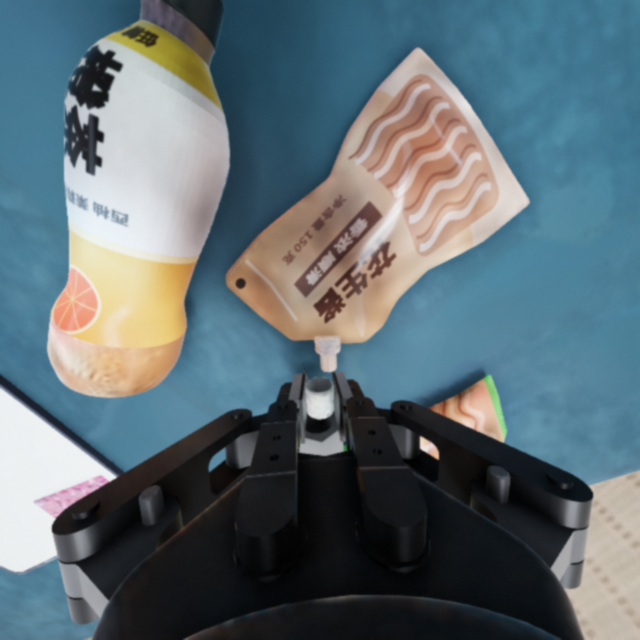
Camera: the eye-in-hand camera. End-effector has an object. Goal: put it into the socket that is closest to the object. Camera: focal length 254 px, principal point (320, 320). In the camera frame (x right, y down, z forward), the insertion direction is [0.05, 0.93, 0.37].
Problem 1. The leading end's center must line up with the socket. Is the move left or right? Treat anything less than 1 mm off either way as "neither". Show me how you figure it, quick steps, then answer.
Leading end at (320, 410), socket at (316, 421)
Gap along the axis ≈ 6.3 mm
Pushed straight in, it lands at (320, 418)
Its miss has a component of 4.0 px right
Scale that way ≈ 1.65 px/mm
Offset = 4.0 / 1.65 = 2.4 mm
Final answer: Left
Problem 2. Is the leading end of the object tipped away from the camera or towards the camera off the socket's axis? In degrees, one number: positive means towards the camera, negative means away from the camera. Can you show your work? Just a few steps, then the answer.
Leading end at (320, 410)
10 mm back along its center line: (319, 397)
If it were straight, that would be at (319, 396)
The difference has a component of 0.3 px towards the camera
At about 1.12 px/mm, that's 0.3 / 1.12 = 0.3 mm
Its rear end leans asin(0.3 / 10) = 2° that way, so its leading end points away from the camera
Final answer: -2
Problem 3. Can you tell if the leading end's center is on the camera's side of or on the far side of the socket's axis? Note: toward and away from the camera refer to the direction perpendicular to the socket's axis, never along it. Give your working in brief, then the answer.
Leading end at (320, 410), socket at (316, 421)
Gap along the axis ≈ 6.3 mm
Pushed straight in, it lands at (320, 418)
Its miss has a component of 2.1 px away from the camera
Scale that way ≈ 1.21 px/mm
Offset = 2.1 / 1.21 = 1.7 mm
Final answer: Far side
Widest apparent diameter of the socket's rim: 31 px
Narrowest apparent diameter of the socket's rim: 23 px
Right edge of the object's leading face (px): (333, 409)
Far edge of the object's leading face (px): (319, 401)
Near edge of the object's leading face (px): (321, 420)
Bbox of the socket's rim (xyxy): [301, 410, 332, 433]
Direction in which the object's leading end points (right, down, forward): [0.03, 0.92, 0.40]
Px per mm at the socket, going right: 1.7
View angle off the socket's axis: 47 degrees
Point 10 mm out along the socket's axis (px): (316, 407)
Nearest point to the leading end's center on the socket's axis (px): (316, 412)
